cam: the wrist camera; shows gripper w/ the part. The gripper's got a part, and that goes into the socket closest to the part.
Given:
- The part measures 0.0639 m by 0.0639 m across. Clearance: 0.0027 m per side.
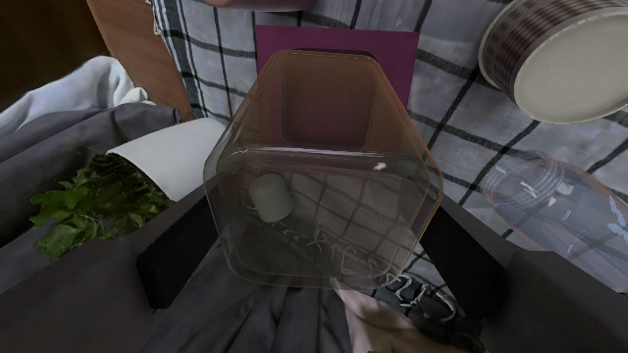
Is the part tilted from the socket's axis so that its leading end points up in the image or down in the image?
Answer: Up
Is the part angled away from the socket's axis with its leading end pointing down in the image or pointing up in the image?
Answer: Up
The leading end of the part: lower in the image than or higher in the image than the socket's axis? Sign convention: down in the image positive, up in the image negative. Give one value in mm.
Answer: 5.7
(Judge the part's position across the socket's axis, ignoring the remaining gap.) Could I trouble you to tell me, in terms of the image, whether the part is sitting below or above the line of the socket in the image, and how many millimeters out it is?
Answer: Below, 5.7 mm
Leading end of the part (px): [320, 112]
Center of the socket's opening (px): [328, 102]
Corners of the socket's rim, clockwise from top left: [281, 46], [382, 51], [369, 150], [281, 146]
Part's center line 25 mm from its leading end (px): [320, 131]
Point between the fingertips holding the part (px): [318, 191]
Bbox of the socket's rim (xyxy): [281, 46, 382, 150]
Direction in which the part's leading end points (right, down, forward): [0.03, -0.61, 0.79]
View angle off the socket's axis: 2°
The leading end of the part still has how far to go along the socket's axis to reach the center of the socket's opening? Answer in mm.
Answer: Hard to tell when looking along the axis: about 27 to 45 mm. A look from the side would help.
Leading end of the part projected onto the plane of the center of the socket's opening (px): [320, 110]
